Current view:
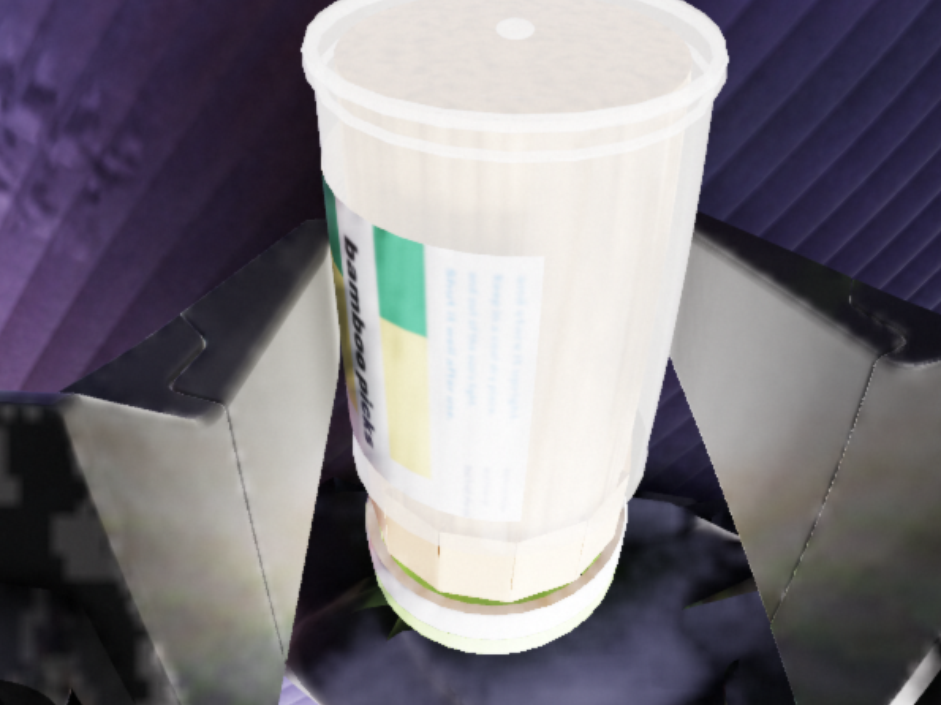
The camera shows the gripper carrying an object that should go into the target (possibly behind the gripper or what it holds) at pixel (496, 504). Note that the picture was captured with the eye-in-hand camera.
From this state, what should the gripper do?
Shift the object 5 mm farther from the camera. Then push it straight in.

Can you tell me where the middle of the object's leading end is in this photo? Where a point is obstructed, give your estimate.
(496, 496)

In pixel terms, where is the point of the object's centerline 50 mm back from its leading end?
(510, 238)

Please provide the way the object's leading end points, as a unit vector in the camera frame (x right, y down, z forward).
[0.06, 0.87, 0.50]

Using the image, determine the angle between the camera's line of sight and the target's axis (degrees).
36°

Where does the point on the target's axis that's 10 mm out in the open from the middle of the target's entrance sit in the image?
(496, 468)

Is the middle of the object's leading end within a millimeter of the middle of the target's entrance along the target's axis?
No

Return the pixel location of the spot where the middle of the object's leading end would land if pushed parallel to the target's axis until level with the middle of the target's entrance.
(495, 529)

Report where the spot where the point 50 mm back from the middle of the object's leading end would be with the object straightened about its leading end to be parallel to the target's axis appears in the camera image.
(497, 240)

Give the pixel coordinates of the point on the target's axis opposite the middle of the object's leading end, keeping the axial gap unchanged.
(496, 471)

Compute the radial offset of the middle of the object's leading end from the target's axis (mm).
5 mm

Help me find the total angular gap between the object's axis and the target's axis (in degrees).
2°
